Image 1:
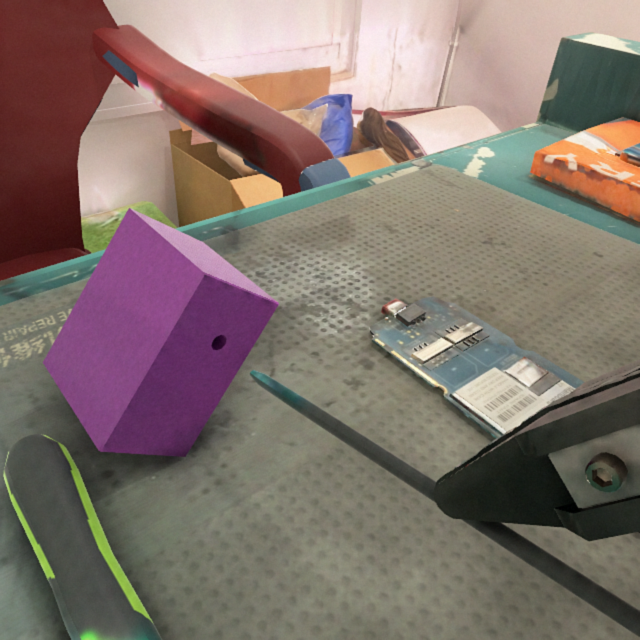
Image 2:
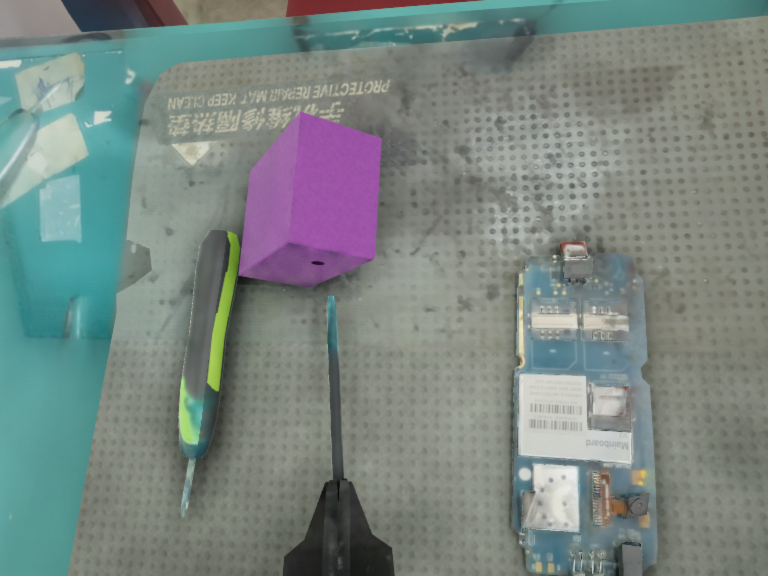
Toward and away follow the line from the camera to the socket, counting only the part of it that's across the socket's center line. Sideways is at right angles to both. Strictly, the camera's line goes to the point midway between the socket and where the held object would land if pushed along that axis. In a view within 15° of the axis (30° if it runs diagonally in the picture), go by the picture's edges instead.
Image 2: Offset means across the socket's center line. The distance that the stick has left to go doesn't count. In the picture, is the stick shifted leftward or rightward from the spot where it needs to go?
It's shifted rightward.
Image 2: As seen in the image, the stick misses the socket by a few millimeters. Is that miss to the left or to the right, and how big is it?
To the right, 5.5 mm
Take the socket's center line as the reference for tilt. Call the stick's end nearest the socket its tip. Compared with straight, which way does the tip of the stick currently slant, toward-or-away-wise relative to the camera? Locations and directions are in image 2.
Away from the camera
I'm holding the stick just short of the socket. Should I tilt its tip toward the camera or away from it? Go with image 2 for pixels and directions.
Toward the camera.
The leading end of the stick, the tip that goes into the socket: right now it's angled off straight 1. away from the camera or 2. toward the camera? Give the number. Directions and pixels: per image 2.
1
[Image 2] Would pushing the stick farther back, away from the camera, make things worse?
Yes
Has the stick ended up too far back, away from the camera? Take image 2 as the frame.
Yes
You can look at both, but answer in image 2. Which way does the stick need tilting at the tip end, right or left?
Right
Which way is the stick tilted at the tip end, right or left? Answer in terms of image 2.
Left
